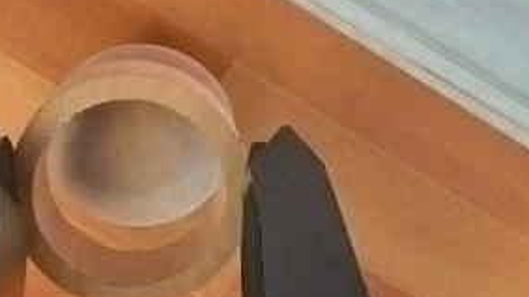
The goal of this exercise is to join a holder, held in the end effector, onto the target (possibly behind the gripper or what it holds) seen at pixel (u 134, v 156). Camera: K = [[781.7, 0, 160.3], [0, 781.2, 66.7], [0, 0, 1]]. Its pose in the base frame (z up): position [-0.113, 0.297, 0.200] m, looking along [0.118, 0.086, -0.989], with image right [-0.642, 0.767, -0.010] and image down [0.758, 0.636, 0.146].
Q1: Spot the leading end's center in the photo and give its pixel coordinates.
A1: (133,168)

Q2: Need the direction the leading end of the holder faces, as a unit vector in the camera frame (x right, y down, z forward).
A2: [0.01, -0.15, 0.99]

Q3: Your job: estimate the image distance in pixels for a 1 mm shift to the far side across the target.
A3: 4.9

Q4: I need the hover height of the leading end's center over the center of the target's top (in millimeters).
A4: 9.4

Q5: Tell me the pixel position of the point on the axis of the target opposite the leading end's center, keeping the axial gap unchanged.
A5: (131,169)

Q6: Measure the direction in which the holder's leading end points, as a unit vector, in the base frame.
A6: [0.00, -0.01, -1.00]

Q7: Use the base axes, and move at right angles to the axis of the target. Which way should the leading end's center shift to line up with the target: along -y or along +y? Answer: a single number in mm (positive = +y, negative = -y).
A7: -0.1

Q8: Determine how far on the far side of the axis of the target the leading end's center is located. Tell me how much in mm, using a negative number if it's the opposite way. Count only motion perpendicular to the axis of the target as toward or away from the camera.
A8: -0.2

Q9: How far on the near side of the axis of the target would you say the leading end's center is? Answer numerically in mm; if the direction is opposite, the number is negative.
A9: +0.2

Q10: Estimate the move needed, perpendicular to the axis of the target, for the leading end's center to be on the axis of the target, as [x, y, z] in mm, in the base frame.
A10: [0.3, -0.1, 0.0]
